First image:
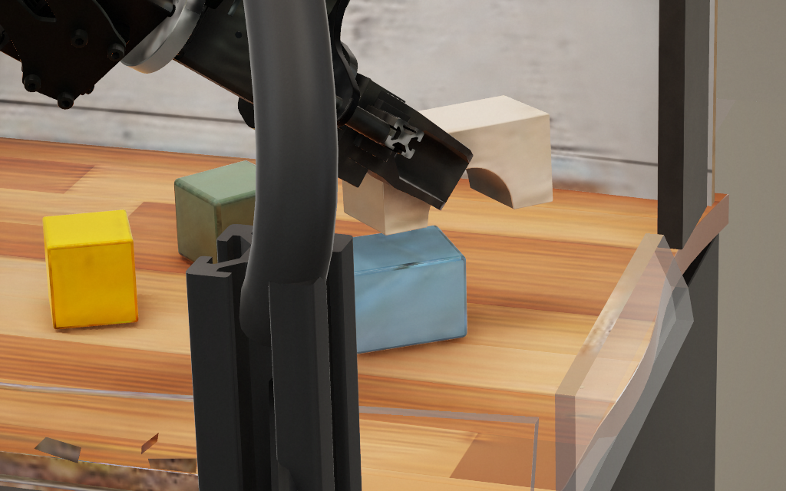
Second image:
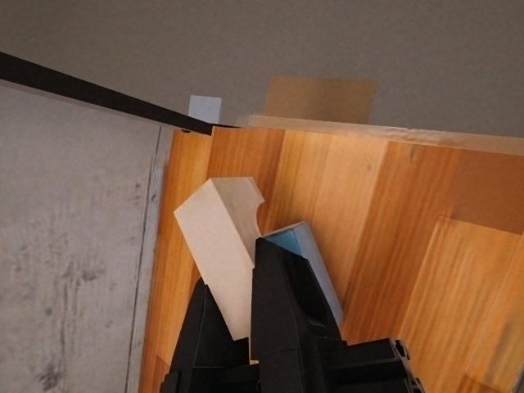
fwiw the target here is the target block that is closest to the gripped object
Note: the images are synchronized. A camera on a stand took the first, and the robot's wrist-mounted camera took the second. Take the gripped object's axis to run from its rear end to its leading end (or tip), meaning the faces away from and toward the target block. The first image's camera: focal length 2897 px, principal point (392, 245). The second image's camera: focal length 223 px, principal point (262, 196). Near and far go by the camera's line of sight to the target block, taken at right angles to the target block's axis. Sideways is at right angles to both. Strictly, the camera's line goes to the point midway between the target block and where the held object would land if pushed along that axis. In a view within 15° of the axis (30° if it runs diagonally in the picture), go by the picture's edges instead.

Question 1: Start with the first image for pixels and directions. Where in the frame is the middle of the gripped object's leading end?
(448, 207)
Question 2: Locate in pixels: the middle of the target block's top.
(362, 252)
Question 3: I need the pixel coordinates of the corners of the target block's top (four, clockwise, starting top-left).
(257, 249), (437, 223), (467, 256), (283, 284)
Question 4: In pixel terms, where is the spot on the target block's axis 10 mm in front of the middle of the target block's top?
(361, 223)
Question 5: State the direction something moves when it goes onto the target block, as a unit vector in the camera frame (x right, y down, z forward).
[0.03, 0.92, 0.38]
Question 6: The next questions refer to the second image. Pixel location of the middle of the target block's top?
(288, 288)
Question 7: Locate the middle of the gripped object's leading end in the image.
(259, 241)
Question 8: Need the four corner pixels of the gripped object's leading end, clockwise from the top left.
(217, 204), (251, 176), (313, 289), (267, 306)
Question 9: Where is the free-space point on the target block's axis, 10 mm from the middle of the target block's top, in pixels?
(281, 297)
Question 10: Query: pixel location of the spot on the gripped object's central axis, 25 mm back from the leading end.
(227, 257)
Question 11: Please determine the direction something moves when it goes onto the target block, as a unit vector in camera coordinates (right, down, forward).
[0.46, -0.06, 0.88]
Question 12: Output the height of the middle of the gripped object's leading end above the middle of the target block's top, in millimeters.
11.0 mm
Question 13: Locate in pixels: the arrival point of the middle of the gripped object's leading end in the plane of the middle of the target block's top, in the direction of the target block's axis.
(268, 236)
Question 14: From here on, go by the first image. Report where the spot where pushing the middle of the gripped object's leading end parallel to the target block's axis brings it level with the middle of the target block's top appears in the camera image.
(449, 239)
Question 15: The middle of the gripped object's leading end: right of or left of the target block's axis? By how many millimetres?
Right, 28.1 mm
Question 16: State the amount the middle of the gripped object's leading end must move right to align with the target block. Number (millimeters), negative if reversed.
-28.1
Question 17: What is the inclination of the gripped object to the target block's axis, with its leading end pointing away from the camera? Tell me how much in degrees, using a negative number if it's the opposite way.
-5
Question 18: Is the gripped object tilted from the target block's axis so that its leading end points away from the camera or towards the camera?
Towards
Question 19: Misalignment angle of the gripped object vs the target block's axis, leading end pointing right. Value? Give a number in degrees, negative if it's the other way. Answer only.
1
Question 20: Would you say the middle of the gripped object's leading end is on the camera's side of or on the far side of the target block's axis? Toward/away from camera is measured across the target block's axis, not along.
Far side
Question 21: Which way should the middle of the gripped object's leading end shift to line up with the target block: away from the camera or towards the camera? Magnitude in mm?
Towards, 9.1 mm
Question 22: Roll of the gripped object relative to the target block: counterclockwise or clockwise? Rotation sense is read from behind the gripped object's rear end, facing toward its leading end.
Counterclockwise
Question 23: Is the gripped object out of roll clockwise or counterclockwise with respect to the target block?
Counterclockwise
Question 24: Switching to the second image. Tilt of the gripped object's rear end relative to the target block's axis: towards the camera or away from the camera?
Away
